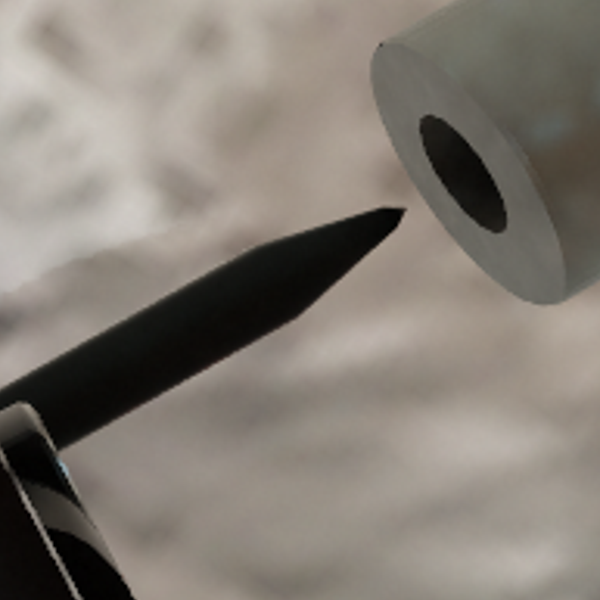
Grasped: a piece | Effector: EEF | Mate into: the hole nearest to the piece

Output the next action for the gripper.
Shift the piece 3.0 mm closer to the camera. Then slide it straight in.
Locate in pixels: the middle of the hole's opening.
(462,174)
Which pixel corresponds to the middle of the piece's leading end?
(407,207)
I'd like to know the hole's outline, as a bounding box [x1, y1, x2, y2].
[419, 115, 506, 233]
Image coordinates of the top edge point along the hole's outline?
(423,115)
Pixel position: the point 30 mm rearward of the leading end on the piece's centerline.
(121,368)
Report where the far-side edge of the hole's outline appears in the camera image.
(443,185)
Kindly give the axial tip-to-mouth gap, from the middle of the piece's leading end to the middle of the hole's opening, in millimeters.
4.9 mm
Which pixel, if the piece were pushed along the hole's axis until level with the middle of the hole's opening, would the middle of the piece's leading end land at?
(453,180)
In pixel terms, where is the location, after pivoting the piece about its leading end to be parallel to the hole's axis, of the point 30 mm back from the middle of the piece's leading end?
(124,371)
